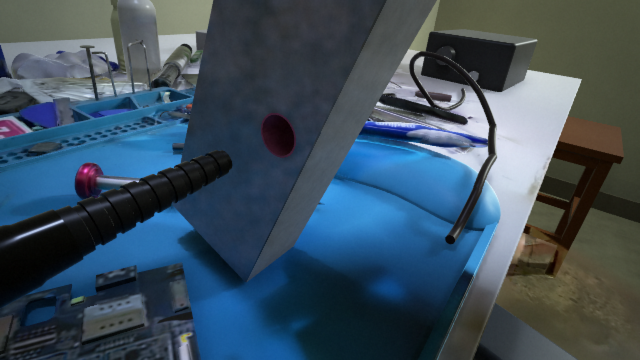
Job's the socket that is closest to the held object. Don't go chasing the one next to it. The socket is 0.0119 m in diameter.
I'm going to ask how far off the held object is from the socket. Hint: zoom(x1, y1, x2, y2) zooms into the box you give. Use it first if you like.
zoom(100, 50, 350, 300)
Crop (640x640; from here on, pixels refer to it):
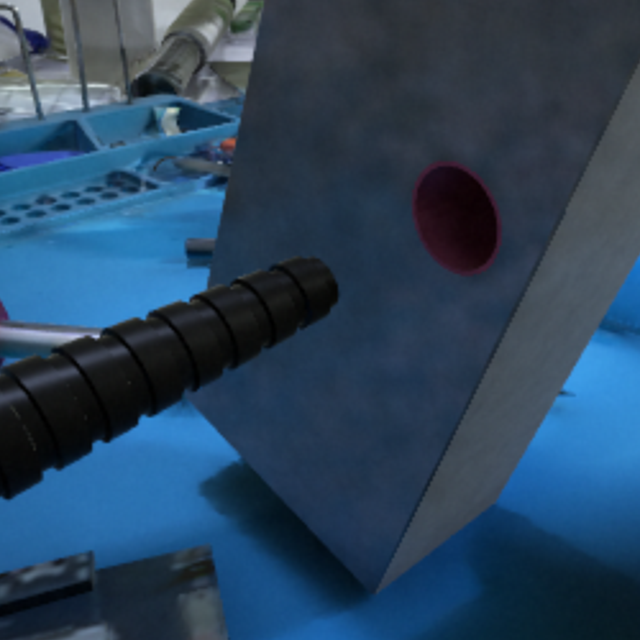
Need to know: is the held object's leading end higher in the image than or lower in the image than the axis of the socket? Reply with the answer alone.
Lower
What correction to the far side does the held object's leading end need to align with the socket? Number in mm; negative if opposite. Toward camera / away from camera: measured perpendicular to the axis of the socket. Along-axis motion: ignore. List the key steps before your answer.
Leading end at (322,281), socket at (455,219)
Gap along the axis ≈ 18.7 mm
Pushed straight in, it lands at (450,230)
Its miss has a component of 8.3 px to the far side
Scale that way ≈ 6.38 px/mm
Offset = 8.3 / 6.38 = 1.3 mm
Final answer: -1.3
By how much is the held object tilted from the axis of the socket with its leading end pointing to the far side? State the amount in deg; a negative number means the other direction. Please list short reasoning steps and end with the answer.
Leading end at (322,281)
20 mm back along its center line: (128,373)
If it were straight, that would be at (132,356)
The difference has a component of 13.3 px to the far side
At about 5.66 px/mm, that's 13.3 / 5.66 = 2.3 mm
Its back end leans asin(2.3 / 20) = 7° that way, so its leading end points to the near side
Final answer: -7
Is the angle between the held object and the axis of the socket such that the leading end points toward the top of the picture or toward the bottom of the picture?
Up
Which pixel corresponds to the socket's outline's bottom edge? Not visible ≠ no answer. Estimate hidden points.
(475,269)
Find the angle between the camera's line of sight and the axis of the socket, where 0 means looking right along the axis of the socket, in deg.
45
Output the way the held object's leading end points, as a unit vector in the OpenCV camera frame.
[0.63, -0.42, 0.65]
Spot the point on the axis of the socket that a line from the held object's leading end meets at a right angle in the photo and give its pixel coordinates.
(326,269)
